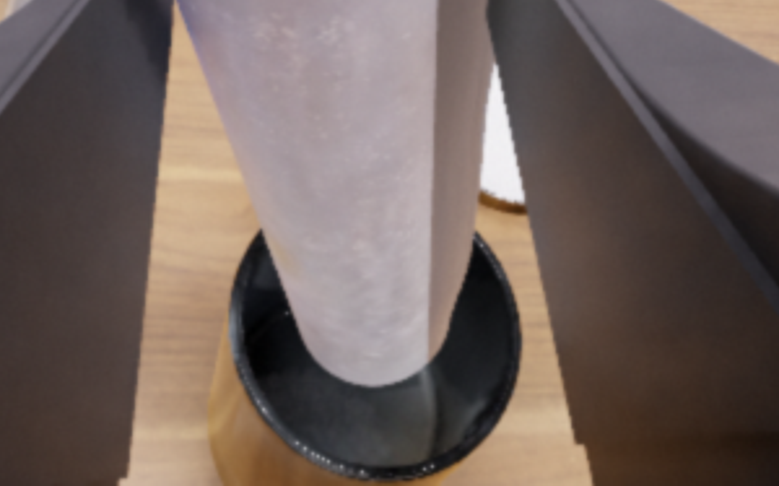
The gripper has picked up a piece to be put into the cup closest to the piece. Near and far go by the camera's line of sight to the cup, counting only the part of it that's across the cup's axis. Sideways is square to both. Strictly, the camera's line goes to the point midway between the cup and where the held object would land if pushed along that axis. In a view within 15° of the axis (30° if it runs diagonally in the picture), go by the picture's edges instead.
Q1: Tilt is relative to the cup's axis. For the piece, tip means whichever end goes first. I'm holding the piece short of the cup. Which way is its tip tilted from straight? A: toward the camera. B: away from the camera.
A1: B

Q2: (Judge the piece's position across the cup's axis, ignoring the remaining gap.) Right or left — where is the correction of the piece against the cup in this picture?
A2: Right

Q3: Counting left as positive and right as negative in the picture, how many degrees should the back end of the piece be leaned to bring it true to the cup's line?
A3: -9.4°

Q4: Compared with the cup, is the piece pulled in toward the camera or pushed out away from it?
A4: Pulled in

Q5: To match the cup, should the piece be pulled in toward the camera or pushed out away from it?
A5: Pushed out
